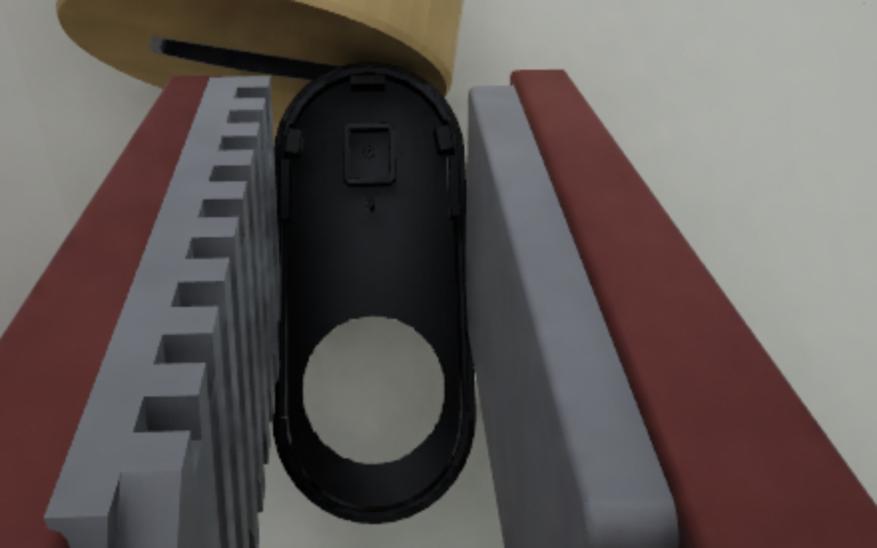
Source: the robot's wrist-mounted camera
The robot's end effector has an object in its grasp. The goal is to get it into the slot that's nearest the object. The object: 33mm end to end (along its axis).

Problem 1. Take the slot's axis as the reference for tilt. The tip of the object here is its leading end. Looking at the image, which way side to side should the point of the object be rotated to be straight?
Right
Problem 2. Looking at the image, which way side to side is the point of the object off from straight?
Left
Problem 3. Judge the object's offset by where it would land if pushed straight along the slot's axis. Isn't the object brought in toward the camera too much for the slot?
Yes
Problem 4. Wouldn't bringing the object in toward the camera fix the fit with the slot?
No
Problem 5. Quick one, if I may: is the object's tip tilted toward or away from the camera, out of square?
Toward
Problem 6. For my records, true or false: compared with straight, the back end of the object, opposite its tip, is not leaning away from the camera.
False
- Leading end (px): [367, 61]
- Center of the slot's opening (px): [254, 62]
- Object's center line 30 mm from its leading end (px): [375, 481]
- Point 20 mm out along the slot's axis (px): [202, 311]
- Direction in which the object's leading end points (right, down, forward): [-0.02, -0.97, 0.26]
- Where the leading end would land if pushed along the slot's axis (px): [368, 59]
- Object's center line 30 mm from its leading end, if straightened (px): [294, 478]
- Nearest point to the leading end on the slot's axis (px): [254, 65]
